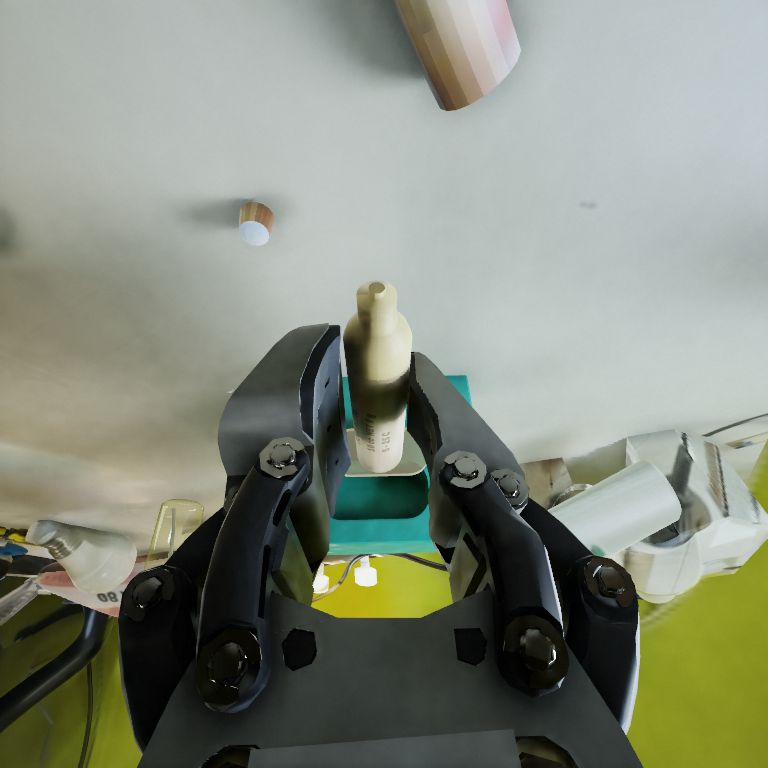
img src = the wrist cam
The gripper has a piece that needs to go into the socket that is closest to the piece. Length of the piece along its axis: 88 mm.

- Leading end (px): (379, 452)
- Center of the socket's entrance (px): (374, 488)
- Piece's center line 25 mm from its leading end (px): (379, 422)
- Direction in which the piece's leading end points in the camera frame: [0.00, 0.57, 0.82]
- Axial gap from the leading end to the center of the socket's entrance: 1 mm
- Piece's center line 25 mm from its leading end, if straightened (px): (379, 422)
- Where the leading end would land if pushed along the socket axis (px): (379, 453)

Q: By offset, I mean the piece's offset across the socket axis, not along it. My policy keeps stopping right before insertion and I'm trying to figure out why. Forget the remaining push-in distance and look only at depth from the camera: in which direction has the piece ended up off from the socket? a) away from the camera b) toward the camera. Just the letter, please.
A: a

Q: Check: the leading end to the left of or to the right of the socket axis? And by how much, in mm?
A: 2 mm right

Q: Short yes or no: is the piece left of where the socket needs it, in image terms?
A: No
